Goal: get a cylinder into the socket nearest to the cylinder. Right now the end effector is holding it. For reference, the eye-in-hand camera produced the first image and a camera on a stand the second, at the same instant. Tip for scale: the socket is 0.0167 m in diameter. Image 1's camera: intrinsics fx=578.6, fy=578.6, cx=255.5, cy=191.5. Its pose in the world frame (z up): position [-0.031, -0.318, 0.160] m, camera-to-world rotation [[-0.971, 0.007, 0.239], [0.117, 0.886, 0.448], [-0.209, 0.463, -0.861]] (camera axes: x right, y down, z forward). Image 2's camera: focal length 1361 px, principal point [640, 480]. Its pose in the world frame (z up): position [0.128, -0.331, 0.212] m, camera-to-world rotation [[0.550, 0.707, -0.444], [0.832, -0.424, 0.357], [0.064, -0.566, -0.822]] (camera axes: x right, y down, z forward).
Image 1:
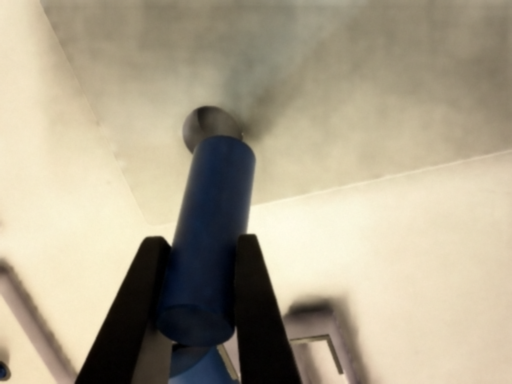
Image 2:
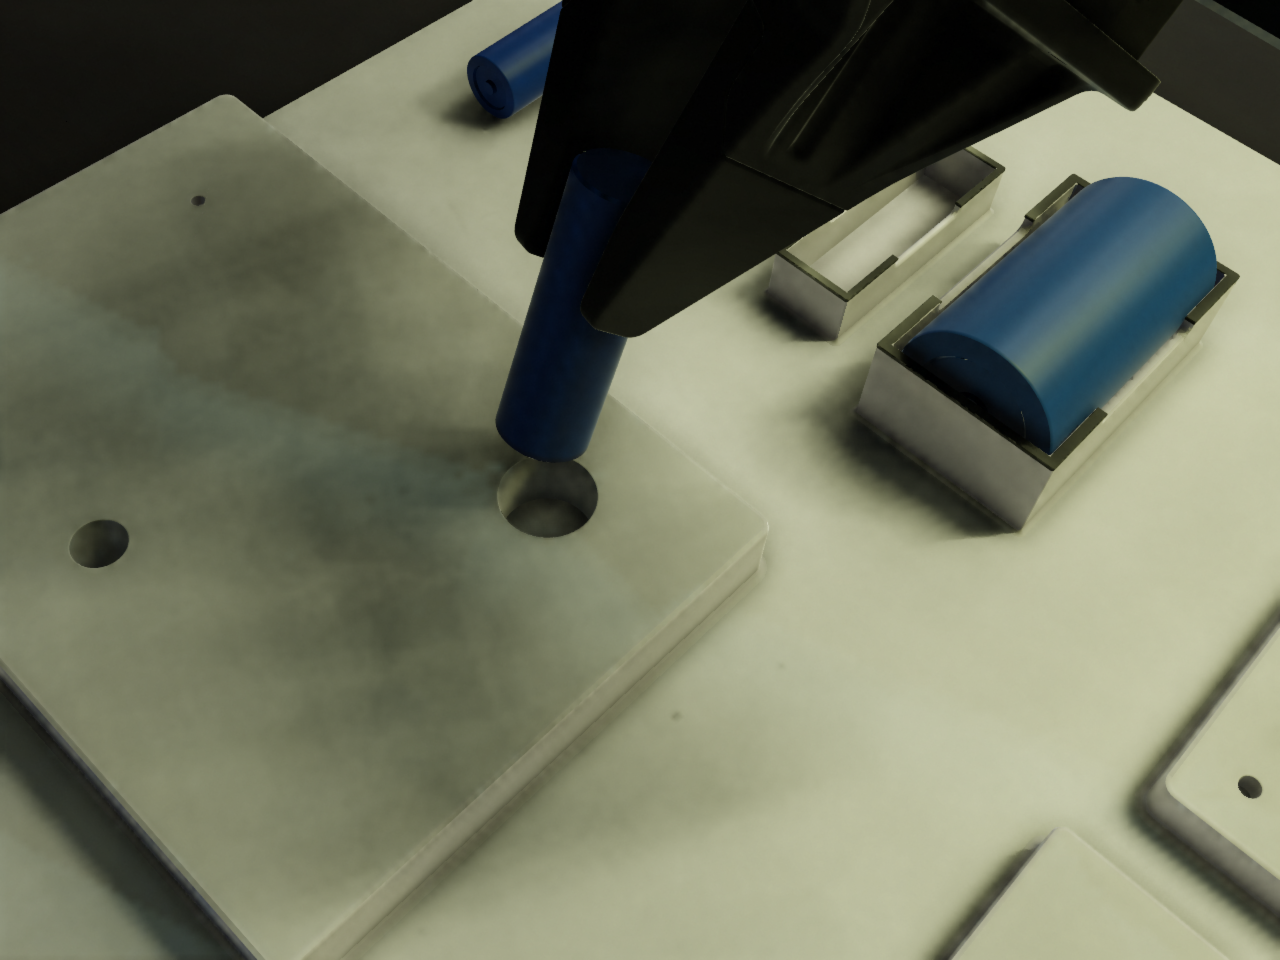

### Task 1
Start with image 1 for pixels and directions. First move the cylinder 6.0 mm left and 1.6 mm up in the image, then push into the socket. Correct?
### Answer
Not yet. Swing the cylinder's back end 6° left and 19° up in the image, pivoting on its leading end. Then make that move, and slide it straight in.
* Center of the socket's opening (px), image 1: [212, 135]
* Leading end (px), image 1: [224, 157]
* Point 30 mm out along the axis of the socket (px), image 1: [175, 186]
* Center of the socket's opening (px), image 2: [547, 494]
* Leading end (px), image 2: [542, 431]
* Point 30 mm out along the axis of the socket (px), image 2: [549, 384]
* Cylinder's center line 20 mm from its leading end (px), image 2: [573, 336]
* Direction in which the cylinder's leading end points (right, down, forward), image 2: [-0.29, 0.73, 0.62]
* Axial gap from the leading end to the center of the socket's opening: 9.6 mm
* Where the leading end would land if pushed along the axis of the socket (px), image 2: [541, 465]
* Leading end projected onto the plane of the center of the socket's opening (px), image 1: [233, 143]
